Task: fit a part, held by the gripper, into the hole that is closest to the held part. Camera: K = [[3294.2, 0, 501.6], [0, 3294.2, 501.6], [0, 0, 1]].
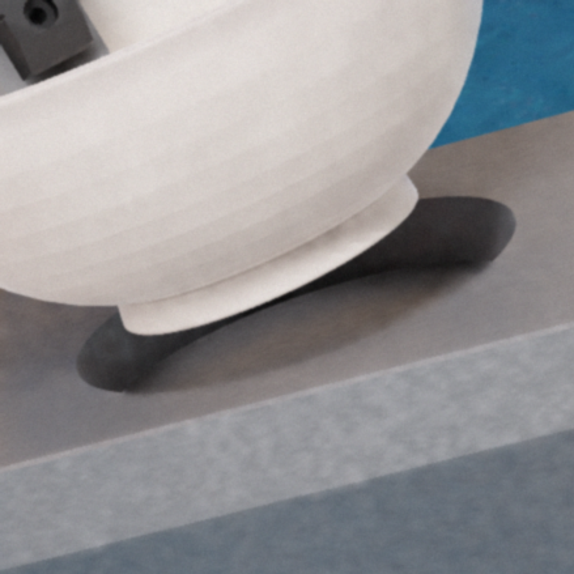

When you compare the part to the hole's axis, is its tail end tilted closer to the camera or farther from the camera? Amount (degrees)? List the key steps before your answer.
Leading end at (272, 259)
30 mm back along its center line: (201, 104)
If it were straight, that would be at (217, 100)
The difference has a component of 2.0 px farther from the camera
At about 1.32 px/mm, that's 2.0 / 1.32 = 1.5 mm
Its tail end leans asin(1.5 / 30) = 3° that way, so its leading end points closer to the camera
=> 3° farther
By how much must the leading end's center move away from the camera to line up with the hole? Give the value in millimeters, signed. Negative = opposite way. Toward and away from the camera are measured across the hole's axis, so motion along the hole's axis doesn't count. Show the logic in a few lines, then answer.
Leading end at (272, 259), hole at (297, 290)
Gap along the axis ≈ 4.9 mm
Pushed straight in, it lands at (281, 285)
Its miss has a component of 9.8 px farther from the camera
Scale that way ≈ 1.62 px/mm
Offset = 9.8 / 1.62 = 6.0 mm
=> -6.0
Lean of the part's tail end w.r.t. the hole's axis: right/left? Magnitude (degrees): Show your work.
Leading end at (272, 259)
30 mm back along its center line: (201, 104)
If it were straight, that would be at (217, 100)
The difference has a component of 16.1 px left
At about 5.83 px/mm, that's 16.1 / 5.83 = 2.8 mm
Its tail end leans asin(2.8 / 30) = 5° that way, so its leading end points right
=> 5° left
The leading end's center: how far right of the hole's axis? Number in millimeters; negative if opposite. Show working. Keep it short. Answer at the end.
Leading end at (272, 259), hole at (297, 290)
Gap along the axis ≈ 4.9 mm
Pushed straight in, it lands at (281, 285)
Its miss has a component of 13.7 px left
Scale that way ≈ 5.74 px/mm
Offset = 13.7 / 5.74 = 2.4 mm
=> -2.4
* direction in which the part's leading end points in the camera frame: [0.38, 0.87, 0.31]
